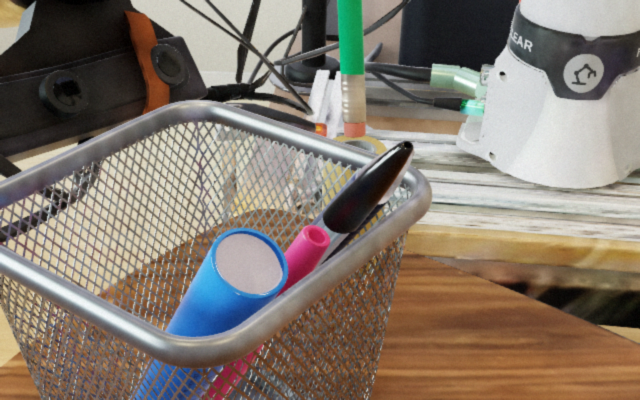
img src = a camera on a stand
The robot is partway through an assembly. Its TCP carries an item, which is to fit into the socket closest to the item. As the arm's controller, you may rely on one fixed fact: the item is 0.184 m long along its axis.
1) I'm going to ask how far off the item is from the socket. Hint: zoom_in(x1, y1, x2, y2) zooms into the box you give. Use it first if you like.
zoom_in(280, 30, 410, 160)
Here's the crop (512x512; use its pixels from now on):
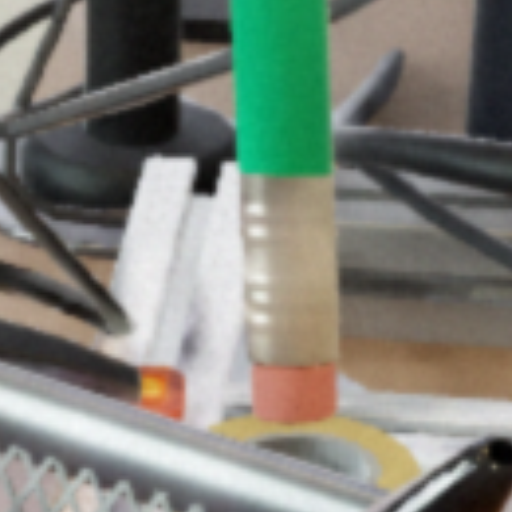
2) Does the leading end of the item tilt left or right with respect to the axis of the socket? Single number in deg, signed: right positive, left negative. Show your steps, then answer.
Leading end at (295, 419)
30 mm back along its center line: (286, 125)
If it were straight, that would be at (302, 146)
The difference has a component of 16.5 px left
At about 10.2 px/mm, that's 16.5 / 10.2 = 1.6 mm
Its top leans asin(1.6 / 30) = 3° that way, so its leading end points right
=> 3
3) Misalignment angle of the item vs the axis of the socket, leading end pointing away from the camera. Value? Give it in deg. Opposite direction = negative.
-13
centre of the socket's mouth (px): (294, 471)
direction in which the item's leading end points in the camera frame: [0.04, 0.95, 0.32]
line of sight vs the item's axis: 75°
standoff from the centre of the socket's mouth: 6.1 mm
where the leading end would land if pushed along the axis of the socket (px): (293, 471)
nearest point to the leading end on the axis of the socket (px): (295, 418)
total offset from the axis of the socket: 0.2 mm
